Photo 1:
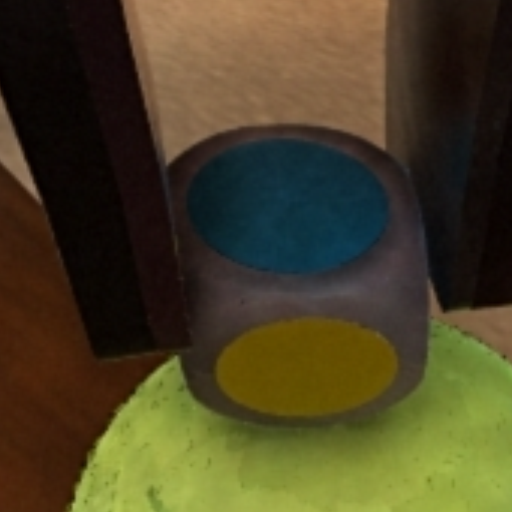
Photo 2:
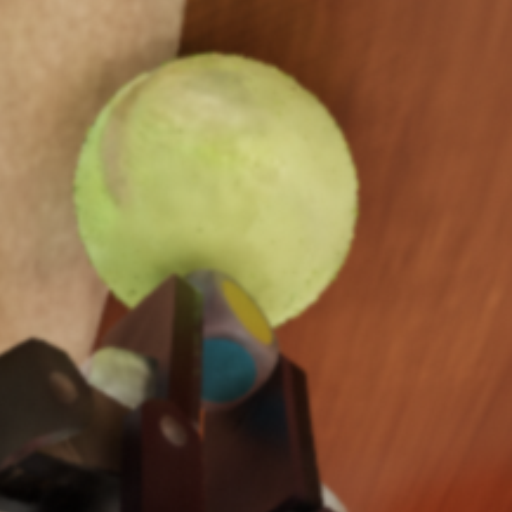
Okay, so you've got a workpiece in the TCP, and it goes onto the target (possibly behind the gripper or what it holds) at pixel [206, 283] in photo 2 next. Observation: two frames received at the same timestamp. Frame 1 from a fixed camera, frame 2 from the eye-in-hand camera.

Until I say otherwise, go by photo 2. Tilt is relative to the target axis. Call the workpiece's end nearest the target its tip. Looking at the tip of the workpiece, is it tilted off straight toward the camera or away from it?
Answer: Away
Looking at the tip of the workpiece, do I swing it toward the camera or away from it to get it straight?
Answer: Toward
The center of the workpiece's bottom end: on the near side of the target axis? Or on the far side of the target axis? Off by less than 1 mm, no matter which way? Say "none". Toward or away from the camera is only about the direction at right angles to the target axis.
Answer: far side
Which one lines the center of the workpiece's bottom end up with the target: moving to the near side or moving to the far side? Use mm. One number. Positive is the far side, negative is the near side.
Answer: -4.7
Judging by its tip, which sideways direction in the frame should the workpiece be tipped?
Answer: Right
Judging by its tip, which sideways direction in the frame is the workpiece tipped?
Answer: Left
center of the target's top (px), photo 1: (342, 389)
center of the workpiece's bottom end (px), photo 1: (301, 347)
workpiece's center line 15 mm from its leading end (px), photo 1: (298, 236)
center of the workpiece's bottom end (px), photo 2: (206, 311)
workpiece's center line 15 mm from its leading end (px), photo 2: (210, 356)
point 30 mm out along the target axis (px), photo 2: (197, 388)
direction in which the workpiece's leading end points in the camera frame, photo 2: [0.02, -0.50, 0.87]
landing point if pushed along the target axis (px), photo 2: (207, 302)
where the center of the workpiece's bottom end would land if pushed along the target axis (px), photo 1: (302, 368)
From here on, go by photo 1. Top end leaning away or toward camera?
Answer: toward
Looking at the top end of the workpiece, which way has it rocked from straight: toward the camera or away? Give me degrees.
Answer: Toward the camera, 7.7°
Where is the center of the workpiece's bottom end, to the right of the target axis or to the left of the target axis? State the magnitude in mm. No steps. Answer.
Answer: left, 3.8 mm
